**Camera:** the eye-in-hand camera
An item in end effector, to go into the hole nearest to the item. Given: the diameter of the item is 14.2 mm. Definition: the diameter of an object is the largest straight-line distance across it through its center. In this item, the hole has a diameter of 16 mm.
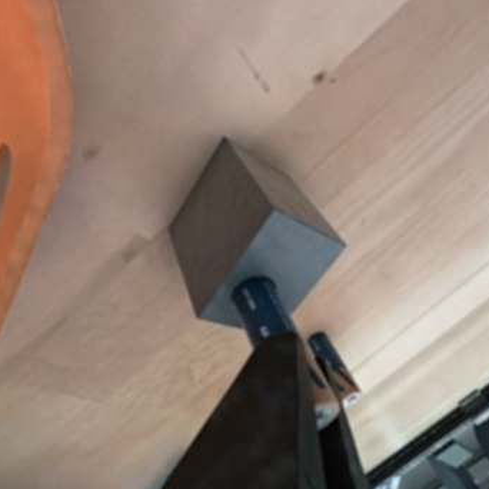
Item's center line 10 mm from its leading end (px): [262, 313]
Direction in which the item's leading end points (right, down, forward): [-0.41, -0.64, 0.64]
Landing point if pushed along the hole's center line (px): [252, 291]
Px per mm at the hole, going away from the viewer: 2.1
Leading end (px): [252, 292]
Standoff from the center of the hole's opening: 0.6 mm
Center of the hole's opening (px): [253, 294]
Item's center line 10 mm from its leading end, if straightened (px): [262, 313]
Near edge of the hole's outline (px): [246, 278]
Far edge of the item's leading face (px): [259, 305]
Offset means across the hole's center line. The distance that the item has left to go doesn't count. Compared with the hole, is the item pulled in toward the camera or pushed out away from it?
Pulled in
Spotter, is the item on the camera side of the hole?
Yes
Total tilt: 0°
